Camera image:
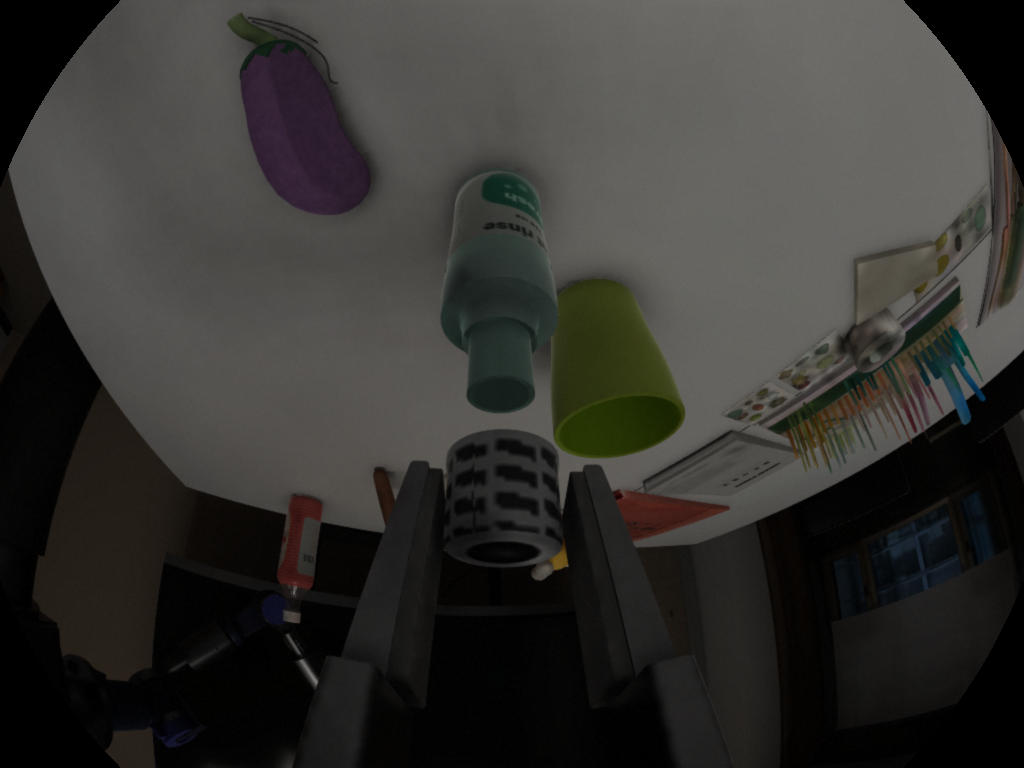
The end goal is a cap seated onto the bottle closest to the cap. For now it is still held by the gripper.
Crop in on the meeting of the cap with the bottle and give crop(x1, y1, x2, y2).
crop(380, 340, 740, 700)
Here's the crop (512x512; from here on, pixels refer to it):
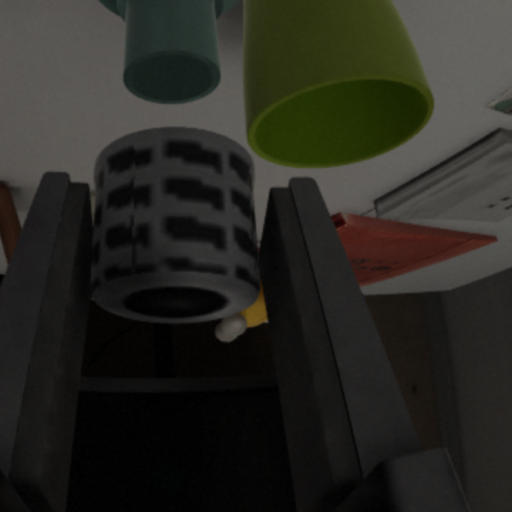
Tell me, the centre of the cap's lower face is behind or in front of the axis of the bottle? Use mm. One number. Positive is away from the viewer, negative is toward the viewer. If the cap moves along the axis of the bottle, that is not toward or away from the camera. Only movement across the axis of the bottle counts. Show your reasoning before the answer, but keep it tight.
Leading end at (174, 174), bottle at (171, 79)
Gap along the axis ≈ 24.0 mm
Pushed straight on, it lands at (171, 60)
Its miss has a component of 19.3 px toward the viewer
Scale that way ≈ 2.84 px/mm
Offset = 19.3 / 2.84 = 6.8 mm
So: -6.8
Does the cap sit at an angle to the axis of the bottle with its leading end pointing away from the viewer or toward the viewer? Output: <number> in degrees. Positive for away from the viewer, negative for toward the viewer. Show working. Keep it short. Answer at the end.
If it were straight, the cap would be seen about 67° from end-on
It's seen about 58° from end-on
Its rear end leans 67 - 58 = 9° toward the viewer, so its leading end points away from the viewer
So: +9
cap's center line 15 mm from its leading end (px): (175, 254)
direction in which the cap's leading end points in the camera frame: [-0.02, -0.72, 0.69]
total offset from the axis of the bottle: 6.8 mm
